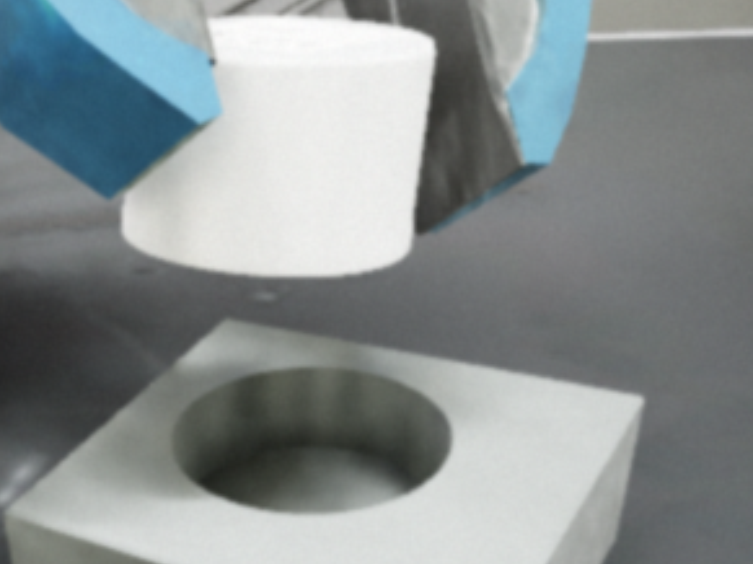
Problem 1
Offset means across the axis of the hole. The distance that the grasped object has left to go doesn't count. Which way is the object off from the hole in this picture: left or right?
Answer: left
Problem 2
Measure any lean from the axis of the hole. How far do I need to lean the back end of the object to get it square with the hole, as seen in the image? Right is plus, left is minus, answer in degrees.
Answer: -5.7°
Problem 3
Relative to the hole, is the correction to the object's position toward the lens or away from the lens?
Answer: Toward the lens
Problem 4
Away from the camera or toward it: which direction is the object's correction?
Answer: Toward the camera.
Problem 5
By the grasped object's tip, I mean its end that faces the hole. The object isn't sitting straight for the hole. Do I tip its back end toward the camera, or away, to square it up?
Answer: Toward
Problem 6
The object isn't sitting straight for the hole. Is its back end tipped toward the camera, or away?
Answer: Away
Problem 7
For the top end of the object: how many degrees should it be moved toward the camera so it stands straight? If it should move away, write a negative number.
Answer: +7.1°
